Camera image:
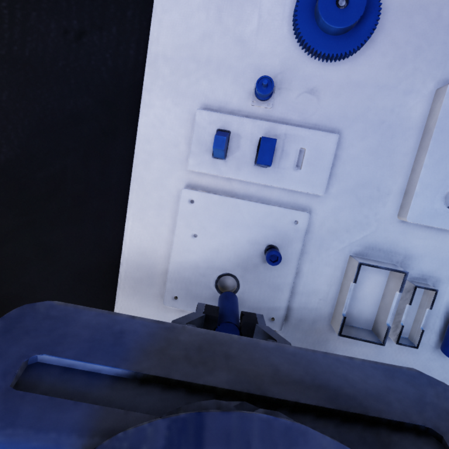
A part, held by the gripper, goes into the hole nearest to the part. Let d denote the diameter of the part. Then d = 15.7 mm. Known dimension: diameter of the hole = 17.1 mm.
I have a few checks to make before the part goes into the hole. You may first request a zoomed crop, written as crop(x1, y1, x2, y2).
crop(170, 260, 270, 360)
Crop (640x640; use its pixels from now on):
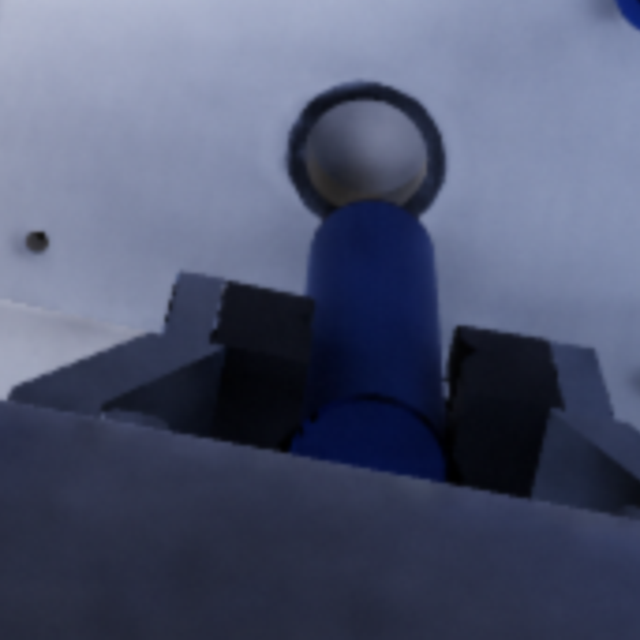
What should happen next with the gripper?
Tilt the part's tail end 4 degrees left, pivoting on its leading end. Shift the part 3.2 mm left and 1.5 mm towards the camera. Then slide it straight in.
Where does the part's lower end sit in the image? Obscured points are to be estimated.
(371,257)
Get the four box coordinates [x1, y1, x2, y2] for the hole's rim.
[304, 99, 426, 216]
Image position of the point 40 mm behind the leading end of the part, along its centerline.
(369,423)
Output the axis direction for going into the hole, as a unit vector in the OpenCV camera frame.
[0.09, -0.16, 0.98]
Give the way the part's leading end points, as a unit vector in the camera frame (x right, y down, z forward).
[0.02, -0.14, 0.99]
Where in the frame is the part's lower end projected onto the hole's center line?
(348,241)
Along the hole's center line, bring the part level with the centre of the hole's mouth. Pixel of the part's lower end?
(386,172)
